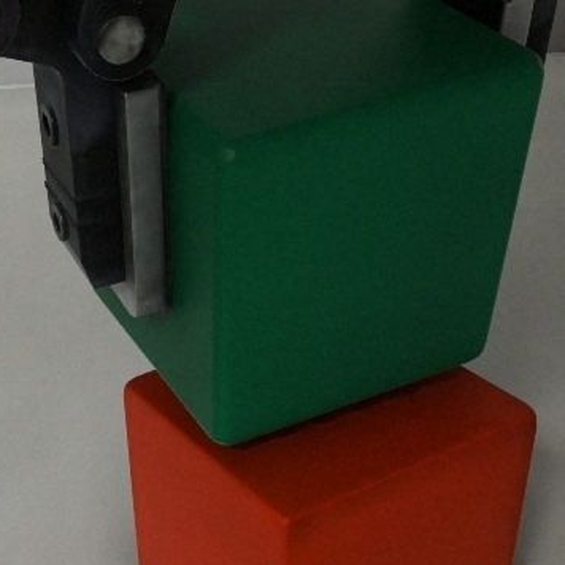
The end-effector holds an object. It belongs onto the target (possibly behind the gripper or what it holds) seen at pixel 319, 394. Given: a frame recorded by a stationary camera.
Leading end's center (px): (276, 324)
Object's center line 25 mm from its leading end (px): (284, 193)
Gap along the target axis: 6.4 mm
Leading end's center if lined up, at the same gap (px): (320, 360)
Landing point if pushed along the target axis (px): (276, 356)

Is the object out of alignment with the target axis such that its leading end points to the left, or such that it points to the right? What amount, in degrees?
2.8° left

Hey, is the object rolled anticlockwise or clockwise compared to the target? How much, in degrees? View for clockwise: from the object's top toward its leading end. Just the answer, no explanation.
5.2° clockwise

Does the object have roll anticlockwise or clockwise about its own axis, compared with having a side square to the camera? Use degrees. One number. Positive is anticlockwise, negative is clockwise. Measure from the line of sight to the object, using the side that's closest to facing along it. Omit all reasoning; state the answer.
31.9

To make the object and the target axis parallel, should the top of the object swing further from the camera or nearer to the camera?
Further

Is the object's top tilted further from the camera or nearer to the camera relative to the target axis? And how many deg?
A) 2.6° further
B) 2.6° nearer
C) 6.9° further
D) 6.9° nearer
D

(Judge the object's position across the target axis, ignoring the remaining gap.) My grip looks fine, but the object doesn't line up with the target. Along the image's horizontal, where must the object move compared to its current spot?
To the right of it.

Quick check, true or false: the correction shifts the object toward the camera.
True

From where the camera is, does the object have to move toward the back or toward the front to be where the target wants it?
front
